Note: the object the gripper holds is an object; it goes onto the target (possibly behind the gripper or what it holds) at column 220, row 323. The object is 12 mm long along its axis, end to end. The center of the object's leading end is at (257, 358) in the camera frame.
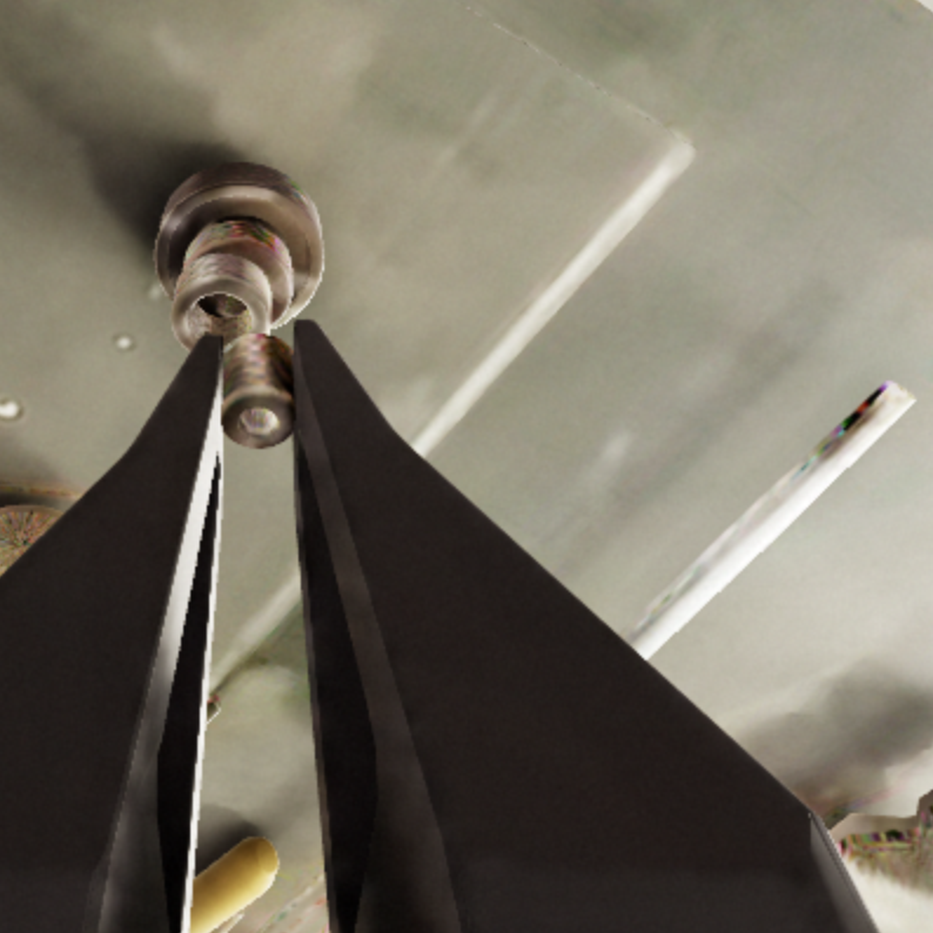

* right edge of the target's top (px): (271, 326)
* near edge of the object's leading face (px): (259, 329)
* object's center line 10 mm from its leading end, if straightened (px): (257, 403)
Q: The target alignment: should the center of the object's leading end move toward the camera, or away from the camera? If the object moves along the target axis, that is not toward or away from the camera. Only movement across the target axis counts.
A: toward
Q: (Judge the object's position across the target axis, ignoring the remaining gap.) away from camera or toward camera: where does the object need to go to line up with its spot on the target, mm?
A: toward camera, 1.7 mm
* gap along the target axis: 6.2 mm
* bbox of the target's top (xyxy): [169, 279, 271, 365]
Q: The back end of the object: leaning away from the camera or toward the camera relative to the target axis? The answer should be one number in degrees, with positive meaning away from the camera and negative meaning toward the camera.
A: 7
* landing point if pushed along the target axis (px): (258, 334)
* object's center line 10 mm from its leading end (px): (258, 409)
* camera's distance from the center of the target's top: 12.6 cm
